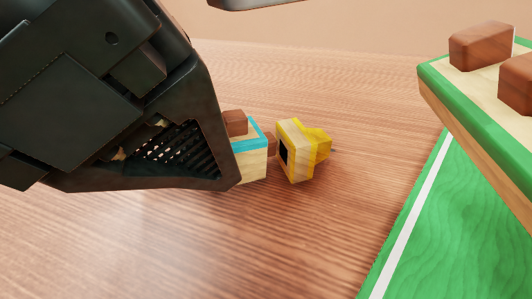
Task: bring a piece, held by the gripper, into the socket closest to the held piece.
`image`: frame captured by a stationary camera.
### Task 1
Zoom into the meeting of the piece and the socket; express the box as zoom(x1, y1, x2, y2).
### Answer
zoom(210, 100, 310, 200)
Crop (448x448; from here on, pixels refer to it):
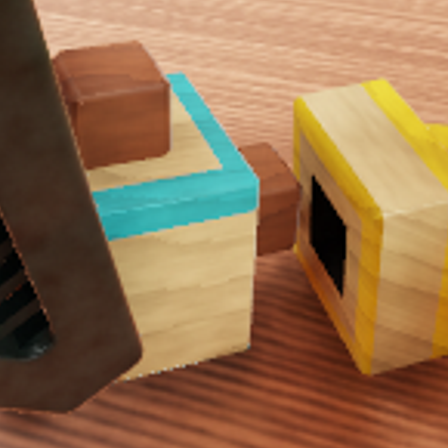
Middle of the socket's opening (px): (326, 235)
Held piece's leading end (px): (285, 194)
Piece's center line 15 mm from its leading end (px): (194, 212)
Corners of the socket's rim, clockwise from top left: (310, 171), (347, 227), (343, 300), (309, 242)
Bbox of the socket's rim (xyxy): [309, 171, 347, 300]
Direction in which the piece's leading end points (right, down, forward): [0.93, -0.19, 0.32]
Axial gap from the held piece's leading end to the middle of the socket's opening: 2.9 mm
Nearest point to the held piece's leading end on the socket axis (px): (308, 239)
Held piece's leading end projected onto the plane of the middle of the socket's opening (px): (303, 190)
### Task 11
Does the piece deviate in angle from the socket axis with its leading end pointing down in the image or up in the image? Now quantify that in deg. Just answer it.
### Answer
1° down
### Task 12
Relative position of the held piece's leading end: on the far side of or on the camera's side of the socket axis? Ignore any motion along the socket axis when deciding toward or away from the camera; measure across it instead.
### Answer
Far side
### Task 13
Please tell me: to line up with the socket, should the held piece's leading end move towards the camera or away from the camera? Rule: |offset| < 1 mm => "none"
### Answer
Towards
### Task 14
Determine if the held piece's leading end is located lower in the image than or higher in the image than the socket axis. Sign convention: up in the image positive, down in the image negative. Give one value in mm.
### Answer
7.5
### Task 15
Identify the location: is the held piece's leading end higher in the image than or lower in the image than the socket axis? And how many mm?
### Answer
7.5 mm higher
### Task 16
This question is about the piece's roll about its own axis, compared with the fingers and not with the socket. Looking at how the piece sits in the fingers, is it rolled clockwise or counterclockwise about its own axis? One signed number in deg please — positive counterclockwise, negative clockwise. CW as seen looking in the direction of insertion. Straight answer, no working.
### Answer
-1
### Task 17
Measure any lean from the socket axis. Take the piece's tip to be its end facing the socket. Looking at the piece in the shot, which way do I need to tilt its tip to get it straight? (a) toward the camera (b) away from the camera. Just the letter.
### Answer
a
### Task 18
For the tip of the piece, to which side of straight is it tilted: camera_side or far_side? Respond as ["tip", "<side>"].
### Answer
["tip", "far_side"]
